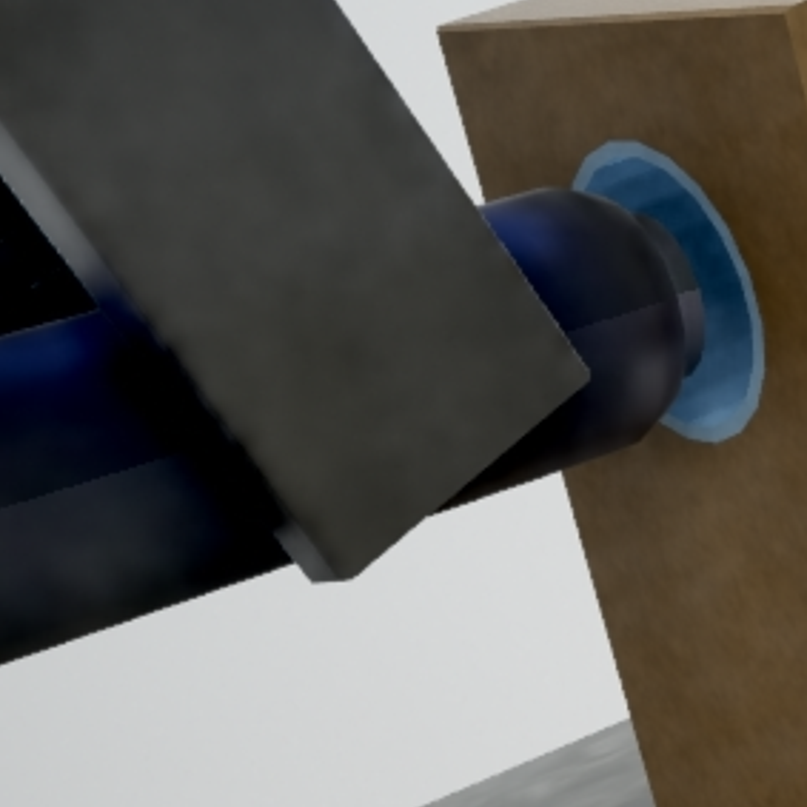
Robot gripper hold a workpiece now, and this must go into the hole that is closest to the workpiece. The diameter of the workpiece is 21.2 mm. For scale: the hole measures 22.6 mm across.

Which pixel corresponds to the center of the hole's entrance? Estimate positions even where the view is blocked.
(663, 293)
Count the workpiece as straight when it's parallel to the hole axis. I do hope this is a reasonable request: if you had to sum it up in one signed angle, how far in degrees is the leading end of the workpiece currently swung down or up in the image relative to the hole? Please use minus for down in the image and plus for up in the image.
-4°
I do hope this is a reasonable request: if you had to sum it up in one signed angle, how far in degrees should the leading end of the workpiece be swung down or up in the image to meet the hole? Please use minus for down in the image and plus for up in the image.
+4°
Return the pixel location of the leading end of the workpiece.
(654, 297)
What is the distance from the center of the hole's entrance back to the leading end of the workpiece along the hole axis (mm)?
0.5 mm
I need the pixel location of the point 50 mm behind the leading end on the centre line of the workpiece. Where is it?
(48, 485)
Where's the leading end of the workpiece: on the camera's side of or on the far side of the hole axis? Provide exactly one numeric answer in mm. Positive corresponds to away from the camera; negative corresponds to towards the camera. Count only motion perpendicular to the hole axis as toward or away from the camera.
0.6
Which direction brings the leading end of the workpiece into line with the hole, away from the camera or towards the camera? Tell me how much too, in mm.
Towards, 0.6 mm
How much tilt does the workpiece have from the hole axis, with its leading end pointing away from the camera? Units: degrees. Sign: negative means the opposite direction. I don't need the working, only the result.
-1
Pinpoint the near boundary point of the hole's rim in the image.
(735, 264)
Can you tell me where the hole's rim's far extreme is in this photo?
(596, 320)
